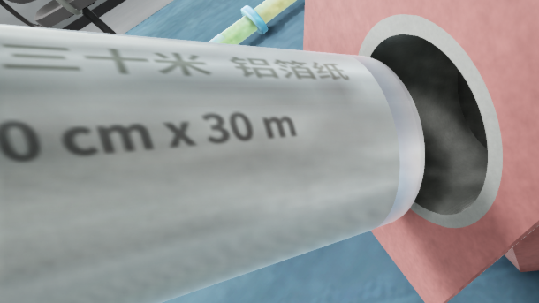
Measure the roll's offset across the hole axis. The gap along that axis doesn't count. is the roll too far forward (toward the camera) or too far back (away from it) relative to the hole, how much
too far back, 9 mm
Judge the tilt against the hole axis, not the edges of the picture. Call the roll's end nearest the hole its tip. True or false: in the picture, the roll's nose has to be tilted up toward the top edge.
True
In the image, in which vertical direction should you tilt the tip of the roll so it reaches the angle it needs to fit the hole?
Up
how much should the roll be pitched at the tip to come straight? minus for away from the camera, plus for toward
+7°
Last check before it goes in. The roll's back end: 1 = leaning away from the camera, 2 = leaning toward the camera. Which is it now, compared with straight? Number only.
2
